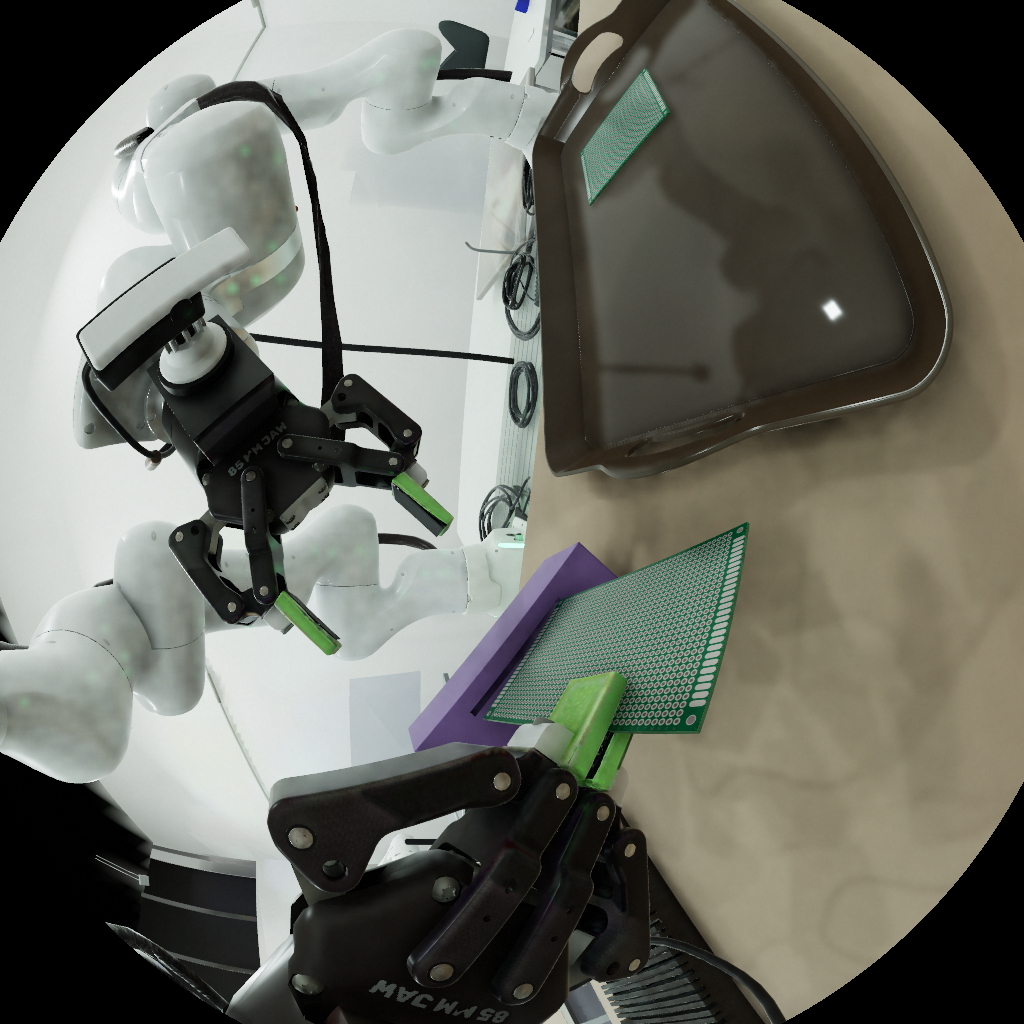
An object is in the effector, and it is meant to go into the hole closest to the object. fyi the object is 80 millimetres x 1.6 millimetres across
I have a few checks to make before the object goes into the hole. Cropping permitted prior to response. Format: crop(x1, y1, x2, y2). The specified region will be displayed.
crop(340, 400, 780, 840)
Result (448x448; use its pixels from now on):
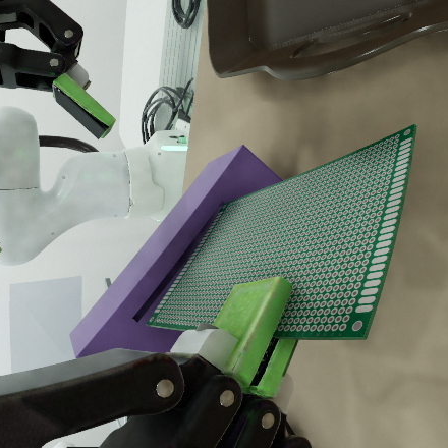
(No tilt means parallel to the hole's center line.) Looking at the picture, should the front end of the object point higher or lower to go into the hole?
higher
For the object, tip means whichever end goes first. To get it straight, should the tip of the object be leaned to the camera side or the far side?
Lean it 11° to the far side.
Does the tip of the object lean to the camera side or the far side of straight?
It leans to the camera side, by 11°.
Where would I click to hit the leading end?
(189, 261)
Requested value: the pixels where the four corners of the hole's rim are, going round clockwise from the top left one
(222, 200), (227, 204), (137, 322), (132, 318)
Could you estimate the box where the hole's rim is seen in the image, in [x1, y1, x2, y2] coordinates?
[132, 200, 227, 322]
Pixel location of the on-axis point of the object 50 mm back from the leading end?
(251, 249)
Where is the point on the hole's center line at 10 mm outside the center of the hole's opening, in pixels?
(188, 261)
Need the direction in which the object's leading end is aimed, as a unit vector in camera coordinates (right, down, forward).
[-0.48, 0.39, 0.79]
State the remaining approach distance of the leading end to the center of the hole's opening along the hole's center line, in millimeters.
11.5 mm
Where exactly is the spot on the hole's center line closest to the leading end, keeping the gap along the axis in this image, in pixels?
(189, 261)
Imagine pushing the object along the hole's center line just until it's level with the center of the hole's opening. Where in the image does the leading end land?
(181, 260)
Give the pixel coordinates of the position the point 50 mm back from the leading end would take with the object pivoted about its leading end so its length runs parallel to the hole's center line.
(231, 264)
